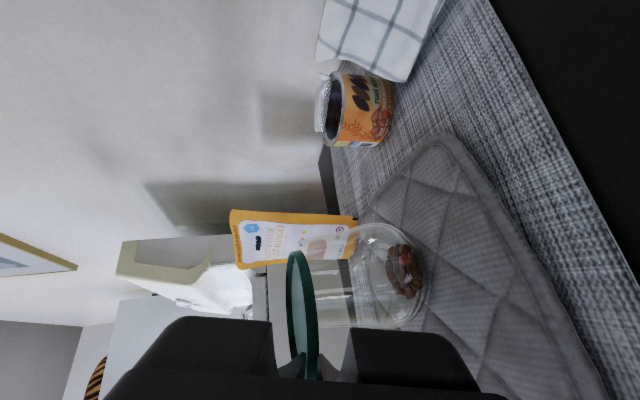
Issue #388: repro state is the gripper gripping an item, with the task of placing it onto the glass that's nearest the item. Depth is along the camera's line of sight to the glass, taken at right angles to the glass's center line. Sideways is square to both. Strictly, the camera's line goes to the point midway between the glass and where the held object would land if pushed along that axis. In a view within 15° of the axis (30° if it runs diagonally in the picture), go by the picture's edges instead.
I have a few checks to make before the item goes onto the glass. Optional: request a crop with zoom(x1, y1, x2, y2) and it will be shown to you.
zoom(200, 160, 440, 400)
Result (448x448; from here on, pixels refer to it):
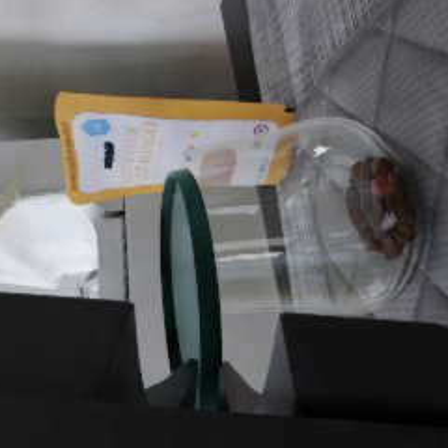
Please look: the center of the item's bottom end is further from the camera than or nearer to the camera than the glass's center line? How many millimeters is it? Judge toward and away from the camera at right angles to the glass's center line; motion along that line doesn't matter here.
Unclear from this view: probably between 18.0 mm nearer and 1.0 mm further. A closer look or another angle would help.
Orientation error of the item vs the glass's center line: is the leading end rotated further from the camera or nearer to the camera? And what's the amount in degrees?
further, 1 degree
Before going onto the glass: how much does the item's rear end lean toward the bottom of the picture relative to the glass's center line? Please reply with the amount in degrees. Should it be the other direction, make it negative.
-1
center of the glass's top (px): (189,227)
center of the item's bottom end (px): (191,283)
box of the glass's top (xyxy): [176, 149, 207, 315]
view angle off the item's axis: 80 degrees
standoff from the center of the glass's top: 4.0 mm
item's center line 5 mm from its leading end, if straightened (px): (178,285)
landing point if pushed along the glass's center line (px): (201,282)
